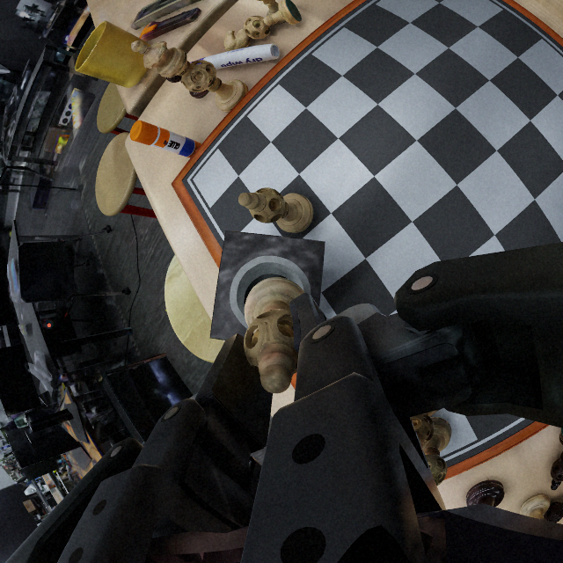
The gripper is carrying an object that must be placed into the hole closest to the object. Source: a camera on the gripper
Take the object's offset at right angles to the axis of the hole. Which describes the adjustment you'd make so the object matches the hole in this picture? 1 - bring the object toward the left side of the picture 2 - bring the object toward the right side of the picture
1
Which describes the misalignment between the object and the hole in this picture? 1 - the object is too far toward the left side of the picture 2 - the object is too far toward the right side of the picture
2
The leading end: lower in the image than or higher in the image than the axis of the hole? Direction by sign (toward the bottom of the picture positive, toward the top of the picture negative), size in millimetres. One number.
6.3
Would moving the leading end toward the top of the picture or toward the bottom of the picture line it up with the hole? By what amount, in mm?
6.3 mm up
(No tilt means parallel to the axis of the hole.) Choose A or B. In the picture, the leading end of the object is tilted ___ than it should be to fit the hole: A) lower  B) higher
B
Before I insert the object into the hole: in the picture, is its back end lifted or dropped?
Dropped
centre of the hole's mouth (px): (270, 295)
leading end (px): (276, 307)
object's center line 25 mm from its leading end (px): (276, 325)
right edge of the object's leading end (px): (308, 307)
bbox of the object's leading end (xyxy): [246, 276, 307, 335]
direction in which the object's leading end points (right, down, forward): [-0.01, -0.20, 0.98]
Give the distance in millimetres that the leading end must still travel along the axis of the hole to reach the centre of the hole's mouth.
Unclear from nearly end-on: probably 3 to 17 mm. A side view would help.
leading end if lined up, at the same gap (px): (269, 293)
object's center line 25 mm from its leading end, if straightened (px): (276, 302)
